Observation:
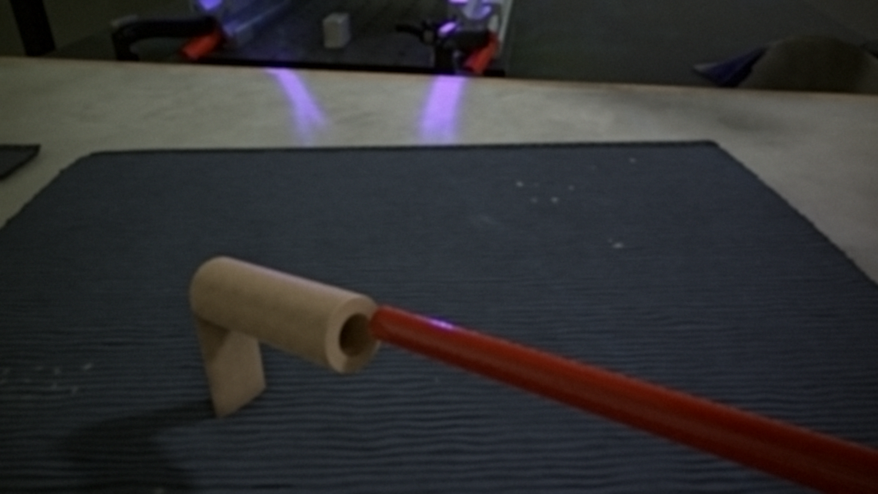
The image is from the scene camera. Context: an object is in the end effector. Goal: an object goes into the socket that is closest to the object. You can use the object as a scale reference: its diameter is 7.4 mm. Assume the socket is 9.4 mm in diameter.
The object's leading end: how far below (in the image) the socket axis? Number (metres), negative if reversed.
-0.004
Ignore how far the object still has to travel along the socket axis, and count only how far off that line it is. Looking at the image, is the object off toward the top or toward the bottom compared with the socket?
It's off toward the top of the image.
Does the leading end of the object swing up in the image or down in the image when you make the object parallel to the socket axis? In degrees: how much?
0°
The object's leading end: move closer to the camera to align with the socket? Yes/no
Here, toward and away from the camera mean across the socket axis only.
yes
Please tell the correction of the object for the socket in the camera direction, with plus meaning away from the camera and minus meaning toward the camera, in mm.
-4 mm
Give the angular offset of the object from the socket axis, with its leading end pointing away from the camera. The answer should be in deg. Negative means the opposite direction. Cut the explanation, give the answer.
0
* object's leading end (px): (381, 323)
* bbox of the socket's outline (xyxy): [338, 312, 371, 357]
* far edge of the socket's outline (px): (370, 339)
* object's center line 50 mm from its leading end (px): (599, 392)
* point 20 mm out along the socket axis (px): (428, 359)
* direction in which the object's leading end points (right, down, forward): [-0.77, -0.16, 0.62]
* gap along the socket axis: 0.003 m
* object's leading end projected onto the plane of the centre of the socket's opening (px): (372, 320)
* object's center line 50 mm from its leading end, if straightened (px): (599, 390)
